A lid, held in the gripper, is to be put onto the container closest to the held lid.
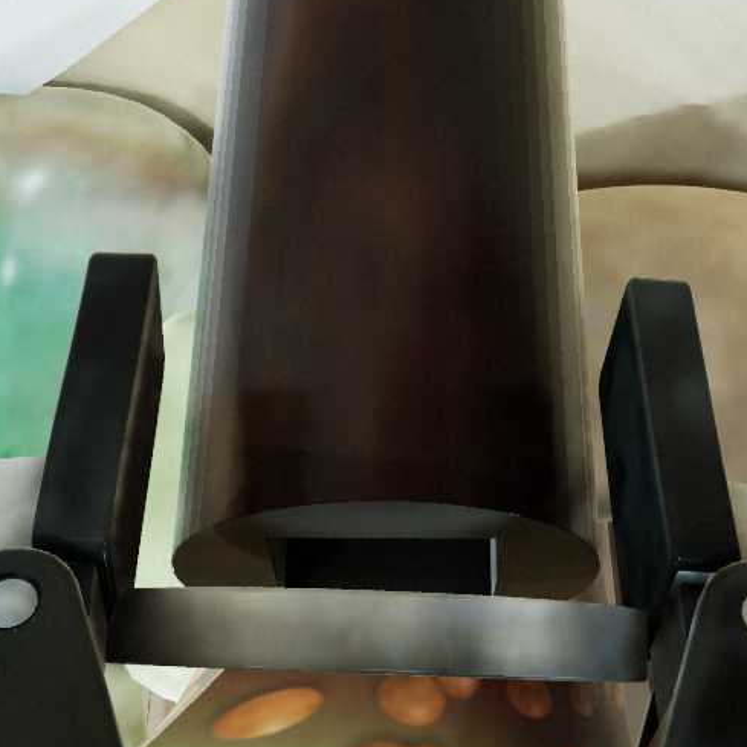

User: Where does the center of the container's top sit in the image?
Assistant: (387, 574)
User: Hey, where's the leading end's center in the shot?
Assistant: (380, 603)
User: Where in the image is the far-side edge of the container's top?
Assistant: (385, 631)
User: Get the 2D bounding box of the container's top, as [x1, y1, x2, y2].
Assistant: [169, 499, 600, 631]
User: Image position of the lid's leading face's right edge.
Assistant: (642, 613)
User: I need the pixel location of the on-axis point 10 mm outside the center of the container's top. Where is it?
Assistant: (385, 653)
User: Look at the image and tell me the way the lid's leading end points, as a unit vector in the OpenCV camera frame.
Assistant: [0.03, -0.96, 0.29]
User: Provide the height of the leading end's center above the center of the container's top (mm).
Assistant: 11.3
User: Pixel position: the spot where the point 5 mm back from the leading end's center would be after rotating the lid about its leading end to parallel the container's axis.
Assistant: (379, 651)
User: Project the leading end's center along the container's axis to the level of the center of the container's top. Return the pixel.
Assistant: (382, 502)
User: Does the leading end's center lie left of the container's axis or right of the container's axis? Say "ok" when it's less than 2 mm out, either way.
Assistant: ok
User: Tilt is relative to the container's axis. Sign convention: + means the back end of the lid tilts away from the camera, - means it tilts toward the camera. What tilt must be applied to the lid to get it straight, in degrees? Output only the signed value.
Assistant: -13.7
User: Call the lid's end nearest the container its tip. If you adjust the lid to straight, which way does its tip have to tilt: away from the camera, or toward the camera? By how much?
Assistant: Away from the camera, 13.7 degrees
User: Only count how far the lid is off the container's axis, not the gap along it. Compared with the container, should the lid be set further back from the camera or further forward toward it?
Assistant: Further back
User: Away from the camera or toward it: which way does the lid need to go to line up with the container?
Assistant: away
